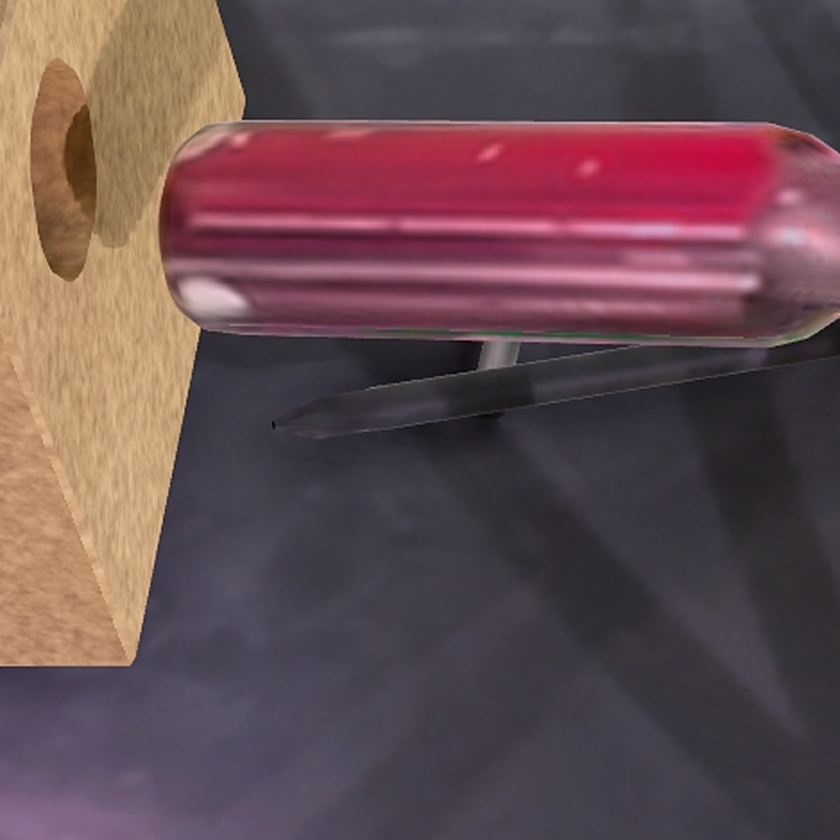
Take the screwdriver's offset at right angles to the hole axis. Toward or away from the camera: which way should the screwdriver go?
Toward the camera
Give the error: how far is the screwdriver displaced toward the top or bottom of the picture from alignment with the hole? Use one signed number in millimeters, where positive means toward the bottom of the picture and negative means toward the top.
+5 mm
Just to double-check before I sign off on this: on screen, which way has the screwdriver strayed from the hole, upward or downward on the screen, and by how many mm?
Downward, 5 mm
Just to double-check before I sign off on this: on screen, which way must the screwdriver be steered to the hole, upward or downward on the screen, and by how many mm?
Upward, 5 mm
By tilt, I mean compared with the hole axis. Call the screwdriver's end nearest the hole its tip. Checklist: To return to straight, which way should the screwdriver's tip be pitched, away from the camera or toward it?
The tip should be pitched 5° toward the camera.
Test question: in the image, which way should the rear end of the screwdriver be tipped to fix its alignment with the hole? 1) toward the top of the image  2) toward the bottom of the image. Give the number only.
1
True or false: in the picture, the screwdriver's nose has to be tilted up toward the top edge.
False
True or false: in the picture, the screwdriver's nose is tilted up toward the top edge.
True
